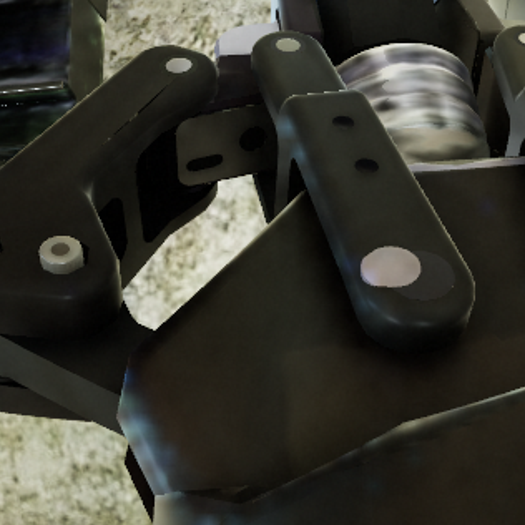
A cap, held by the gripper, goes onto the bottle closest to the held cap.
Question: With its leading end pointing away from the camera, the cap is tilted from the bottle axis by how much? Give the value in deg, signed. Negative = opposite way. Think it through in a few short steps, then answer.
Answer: If it were straight, the cap would be seen about 68° from end-on
It's seen about 52° from end-on
Its rear end leans 68 - 52 = 16° nearer to the camera, so its leading end points further from the camera
Answer: +16
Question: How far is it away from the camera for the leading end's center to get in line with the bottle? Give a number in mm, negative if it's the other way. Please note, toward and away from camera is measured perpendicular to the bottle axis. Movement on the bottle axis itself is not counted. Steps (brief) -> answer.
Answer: Leading end at [393, 94], bottle at [386, 66]
Gap along the axis ≈ 6.6 mm
Pushed straight on, it lands at [388, 62]
Its miss has a component of 3.5 px nearer to the camera
Scale that way ≈ 2.1 px/mm
Offset = 3.5 / 2.1 = 1.7 mm
Answer: +1.7
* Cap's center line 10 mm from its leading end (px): [401, 137]
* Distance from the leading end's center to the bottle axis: 1.8 mm
